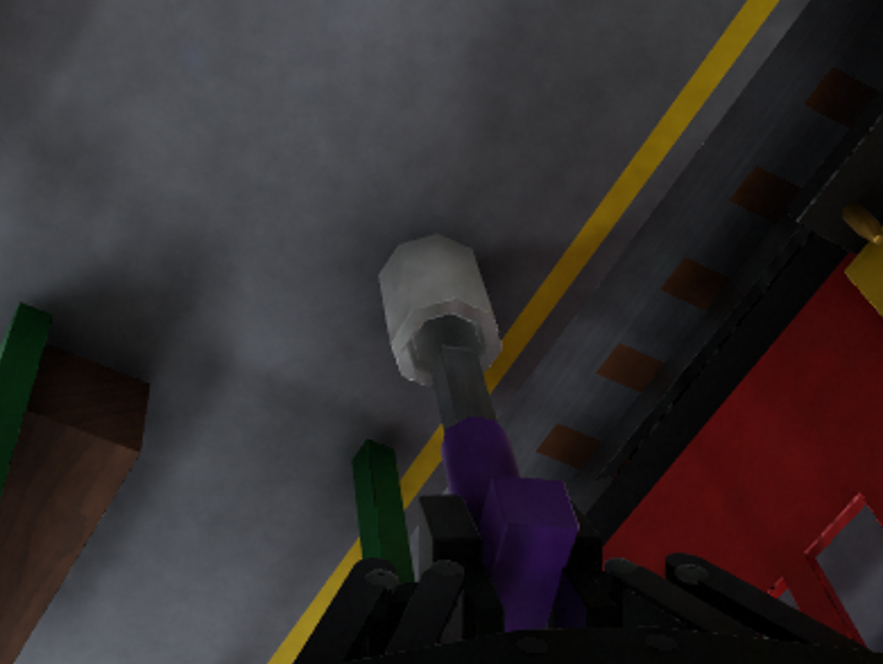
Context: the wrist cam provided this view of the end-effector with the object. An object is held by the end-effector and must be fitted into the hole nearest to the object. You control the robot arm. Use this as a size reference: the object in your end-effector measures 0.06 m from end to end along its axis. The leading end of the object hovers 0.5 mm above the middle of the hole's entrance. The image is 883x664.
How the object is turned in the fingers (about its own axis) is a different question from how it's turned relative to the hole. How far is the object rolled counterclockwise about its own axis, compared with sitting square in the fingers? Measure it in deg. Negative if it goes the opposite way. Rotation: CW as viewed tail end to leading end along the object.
-7
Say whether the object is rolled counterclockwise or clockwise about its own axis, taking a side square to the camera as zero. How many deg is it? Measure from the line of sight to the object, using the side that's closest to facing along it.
Clockwise, 23°
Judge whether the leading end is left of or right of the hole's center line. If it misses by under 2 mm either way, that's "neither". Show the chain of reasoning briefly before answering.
Leading end at (452, 357), hole at (447, 346)
Gap along the axis ≈ 0.5 mm
Pushed straight in, it lands at (451, 355)
Its miss has a component of 2.4 px right
Scale that way ≈ 4.82 px/mm
Offset = 2.4 / 4.82 = 0.5 mm
Answer: neither
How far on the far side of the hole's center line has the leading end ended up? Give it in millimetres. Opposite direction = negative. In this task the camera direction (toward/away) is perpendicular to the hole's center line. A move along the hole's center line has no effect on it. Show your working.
Leading end at (452, 357), hole at (447, 346)
Gap along the axis ≈ 0.5 mm
Pushed straight in, it lands at (451, 355)
Its miss has a component of 10.2 px away from the camera
Scale that way ≈ 3.88 px/mm
Offset = 10.2 / 3.88 = 2.6 mm
Answer: +2.6
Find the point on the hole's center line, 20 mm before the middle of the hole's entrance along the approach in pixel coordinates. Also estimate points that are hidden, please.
(464, 414)
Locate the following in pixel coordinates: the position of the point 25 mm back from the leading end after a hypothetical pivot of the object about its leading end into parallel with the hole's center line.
(474, 444)
